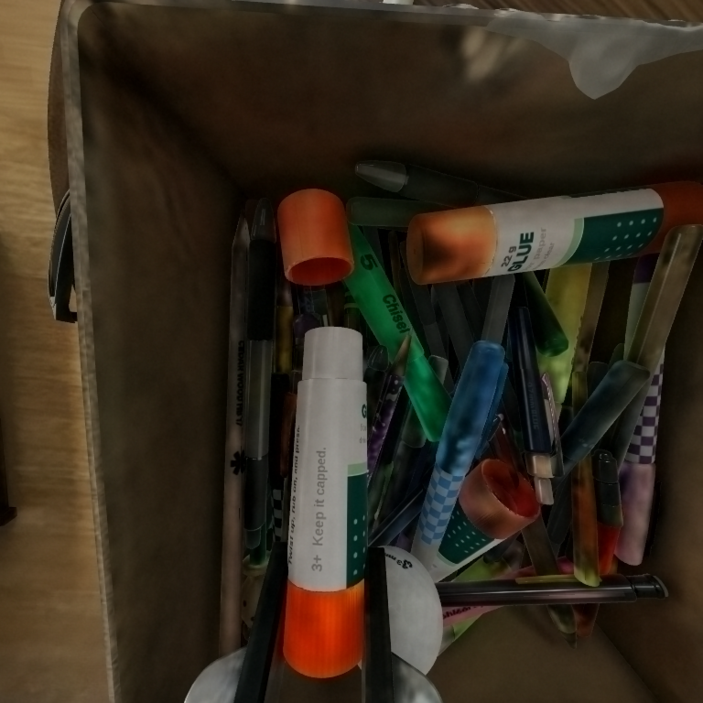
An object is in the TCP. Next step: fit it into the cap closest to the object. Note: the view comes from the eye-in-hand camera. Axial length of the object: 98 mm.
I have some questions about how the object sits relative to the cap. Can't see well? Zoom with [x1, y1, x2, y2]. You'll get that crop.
[30, 120, 460, 550]
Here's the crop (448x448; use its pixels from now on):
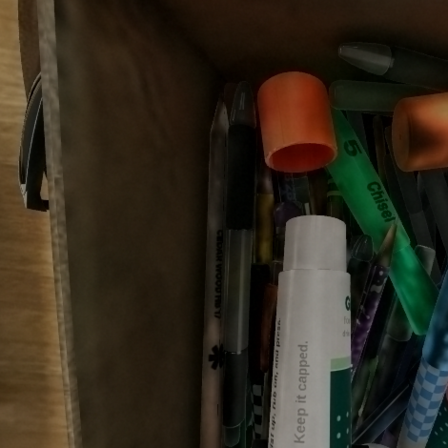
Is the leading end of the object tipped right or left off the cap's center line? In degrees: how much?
10 degrees right
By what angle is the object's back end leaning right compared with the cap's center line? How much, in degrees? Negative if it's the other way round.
-10
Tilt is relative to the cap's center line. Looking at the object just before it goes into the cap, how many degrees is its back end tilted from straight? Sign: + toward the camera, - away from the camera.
+9°
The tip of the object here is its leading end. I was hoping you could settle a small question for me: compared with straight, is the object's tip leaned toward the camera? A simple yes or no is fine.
No
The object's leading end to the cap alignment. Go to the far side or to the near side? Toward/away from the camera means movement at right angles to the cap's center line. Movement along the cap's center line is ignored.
near side
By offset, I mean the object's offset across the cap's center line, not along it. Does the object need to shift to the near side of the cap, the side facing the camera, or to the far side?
near
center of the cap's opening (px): [302, 158]
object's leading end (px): [316, 226]
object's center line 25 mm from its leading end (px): [314, 290]
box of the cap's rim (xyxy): [268, 142, 334, 171]
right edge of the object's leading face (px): [345, 226]
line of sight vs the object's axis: 71 degrees
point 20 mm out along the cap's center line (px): [310, 212]
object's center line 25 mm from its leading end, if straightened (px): [325, 289]
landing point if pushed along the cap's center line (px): [307, 168]
